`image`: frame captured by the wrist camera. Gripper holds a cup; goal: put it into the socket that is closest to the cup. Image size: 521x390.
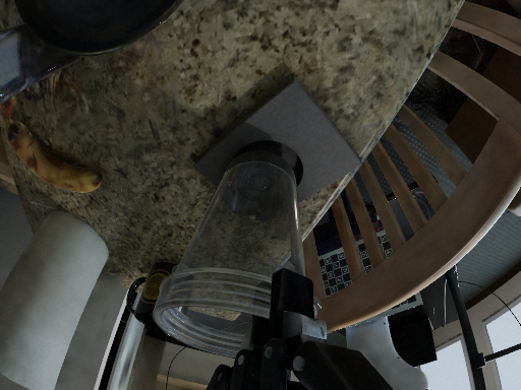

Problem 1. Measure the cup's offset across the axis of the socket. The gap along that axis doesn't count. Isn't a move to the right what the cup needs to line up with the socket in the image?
Yes
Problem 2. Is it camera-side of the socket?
No.
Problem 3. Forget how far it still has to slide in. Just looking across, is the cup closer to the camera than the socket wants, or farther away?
farther away
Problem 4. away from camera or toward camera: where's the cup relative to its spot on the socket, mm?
away from camera, 4.7 mm
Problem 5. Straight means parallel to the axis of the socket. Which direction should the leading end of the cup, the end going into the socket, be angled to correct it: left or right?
left
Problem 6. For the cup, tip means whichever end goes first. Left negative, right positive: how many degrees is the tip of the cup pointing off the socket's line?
2°
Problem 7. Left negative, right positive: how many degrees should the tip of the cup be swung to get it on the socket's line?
-2°
